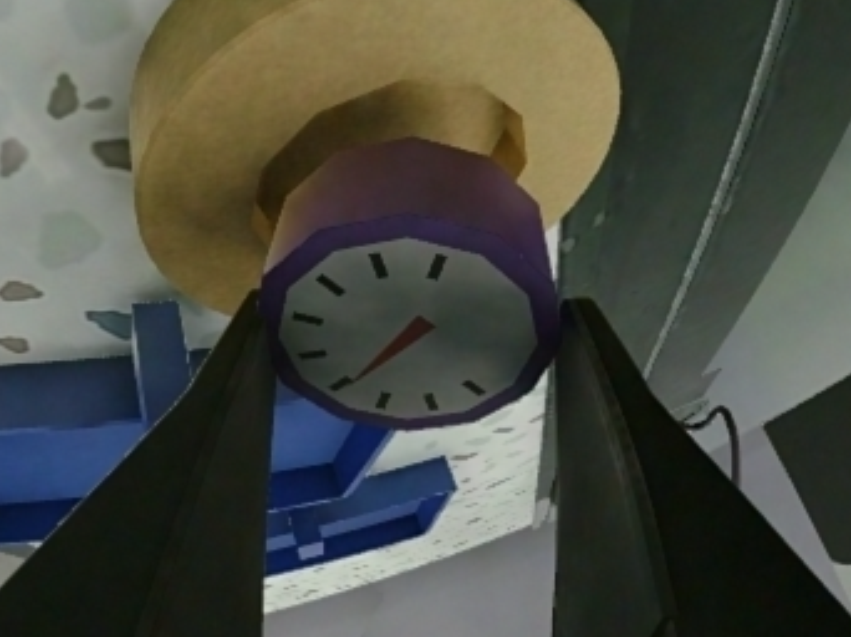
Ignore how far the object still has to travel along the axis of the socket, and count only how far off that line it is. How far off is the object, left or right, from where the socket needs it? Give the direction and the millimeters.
1.6 mm left
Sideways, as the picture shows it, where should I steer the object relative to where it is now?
Further right
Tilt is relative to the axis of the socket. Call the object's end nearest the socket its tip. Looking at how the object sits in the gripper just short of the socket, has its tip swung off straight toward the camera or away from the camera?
Its tip has swung 21.3° away from the camera.
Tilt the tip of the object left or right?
Left
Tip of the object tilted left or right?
Right
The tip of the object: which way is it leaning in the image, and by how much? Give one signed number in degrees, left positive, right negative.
-15.3°
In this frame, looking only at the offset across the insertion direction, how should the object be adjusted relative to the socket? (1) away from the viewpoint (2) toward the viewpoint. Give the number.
2
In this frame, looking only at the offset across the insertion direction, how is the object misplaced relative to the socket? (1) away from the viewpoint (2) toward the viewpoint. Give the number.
1
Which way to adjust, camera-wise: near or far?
Near.
